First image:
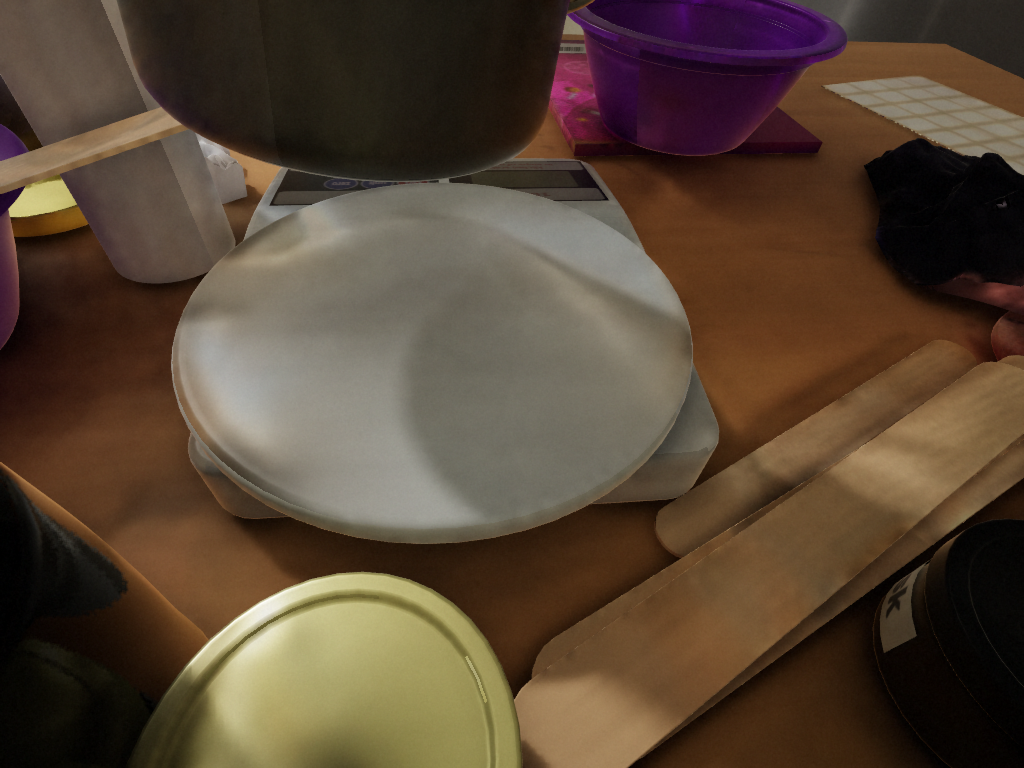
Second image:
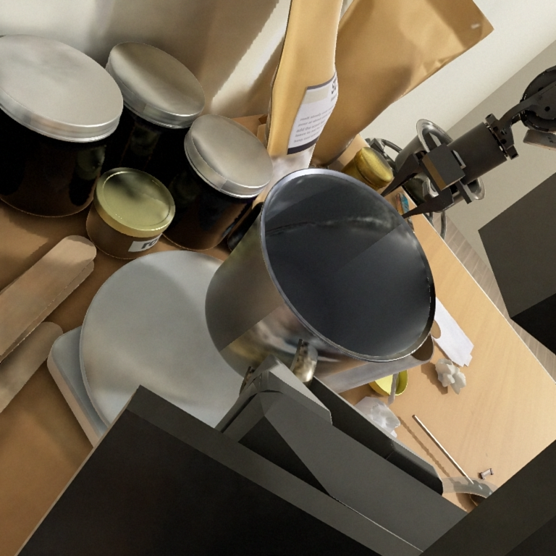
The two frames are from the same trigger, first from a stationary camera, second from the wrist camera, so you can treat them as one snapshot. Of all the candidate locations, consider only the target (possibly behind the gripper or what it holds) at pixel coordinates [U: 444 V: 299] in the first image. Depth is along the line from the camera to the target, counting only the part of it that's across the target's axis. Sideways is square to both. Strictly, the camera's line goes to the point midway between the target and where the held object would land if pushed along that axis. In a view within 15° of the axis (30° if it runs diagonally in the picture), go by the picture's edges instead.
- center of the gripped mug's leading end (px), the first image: (360, 97)
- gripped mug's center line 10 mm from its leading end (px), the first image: (359, 52)
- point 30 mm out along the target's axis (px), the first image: (440, 211)
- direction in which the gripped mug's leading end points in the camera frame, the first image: [-0.19, 0.66, 0.72]
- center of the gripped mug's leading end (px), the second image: (272, 317)
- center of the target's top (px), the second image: (204, 344)
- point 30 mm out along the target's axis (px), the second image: (223, 329)
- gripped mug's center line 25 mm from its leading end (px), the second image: (291, 303)
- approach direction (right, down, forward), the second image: [-0.56, 0.46, 0.70]
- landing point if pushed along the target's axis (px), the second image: (232, 345)
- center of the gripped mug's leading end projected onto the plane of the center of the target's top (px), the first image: (386, 276)
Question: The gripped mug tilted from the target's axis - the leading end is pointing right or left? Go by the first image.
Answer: left
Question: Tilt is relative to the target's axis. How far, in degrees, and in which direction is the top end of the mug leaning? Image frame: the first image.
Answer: 7° to the right
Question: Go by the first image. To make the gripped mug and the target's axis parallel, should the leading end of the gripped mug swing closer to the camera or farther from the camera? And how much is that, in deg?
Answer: 1 deg closer
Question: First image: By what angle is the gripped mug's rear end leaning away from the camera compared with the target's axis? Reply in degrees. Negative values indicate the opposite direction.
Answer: -1
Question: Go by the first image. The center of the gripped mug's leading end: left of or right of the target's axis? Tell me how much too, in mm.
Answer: 17.5 mm left
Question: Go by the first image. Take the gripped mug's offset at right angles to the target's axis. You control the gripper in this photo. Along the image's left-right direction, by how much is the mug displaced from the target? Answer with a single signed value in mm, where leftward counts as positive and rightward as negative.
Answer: +17.5 mm
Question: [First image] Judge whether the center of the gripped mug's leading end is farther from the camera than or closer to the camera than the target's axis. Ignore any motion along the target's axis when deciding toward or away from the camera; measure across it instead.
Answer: farther
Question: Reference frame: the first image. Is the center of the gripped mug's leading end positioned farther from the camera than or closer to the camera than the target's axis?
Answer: farther
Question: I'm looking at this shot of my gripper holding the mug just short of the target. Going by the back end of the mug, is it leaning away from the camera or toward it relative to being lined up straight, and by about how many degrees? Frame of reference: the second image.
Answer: Toward the camera, 7°
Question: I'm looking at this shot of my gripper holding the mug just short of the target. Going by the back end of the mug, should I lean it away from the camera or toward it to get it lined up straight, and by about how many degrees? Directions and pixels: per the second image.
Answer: Away from the camera, 7°
